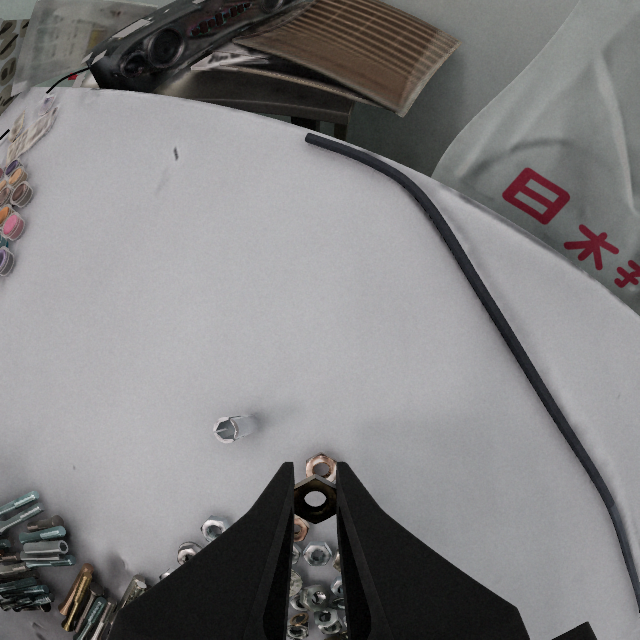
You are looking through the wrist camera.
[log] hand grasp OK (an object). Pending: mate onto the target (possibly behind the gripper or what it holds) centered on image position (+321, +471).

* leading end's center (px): [315, 495]
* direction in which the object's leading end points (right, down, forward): [-0.02, 0.22, 0.97]
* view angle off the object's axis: 18°
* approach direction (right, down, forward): [-0.02, 0.25, 0.97]
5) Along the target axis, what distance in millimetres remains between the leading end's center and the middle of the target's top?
Can't tell exactly when looking along the axis: about 47 to 65 mm. A look from the side would settle it.
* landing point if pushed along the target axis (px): [315, 467]
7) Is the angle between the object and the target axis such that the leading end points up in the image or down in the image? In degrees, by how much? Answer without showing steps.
up, 1°
